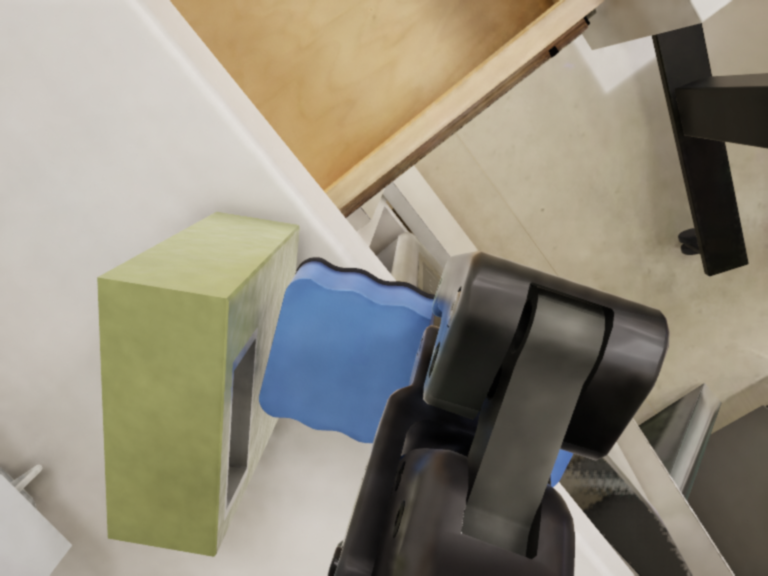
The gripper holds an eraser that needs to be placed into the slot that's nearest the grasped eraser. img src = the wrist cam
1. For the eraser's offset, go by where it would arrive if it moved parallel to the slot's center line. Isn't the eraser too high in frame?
Yes

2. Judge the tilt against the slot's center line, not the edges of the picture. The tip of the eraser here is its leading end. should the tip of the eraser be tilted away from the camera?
yes

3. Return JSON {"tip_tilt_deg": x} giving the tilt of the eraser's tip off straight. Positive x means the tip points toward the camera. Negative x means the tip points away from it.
{"tip_tilt_deg": 6}

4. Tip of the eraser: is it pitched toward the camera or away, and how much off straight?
Toward, 6°

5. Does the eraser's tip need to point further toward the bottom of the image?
Yes

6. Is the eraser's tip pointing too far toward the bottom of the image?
No
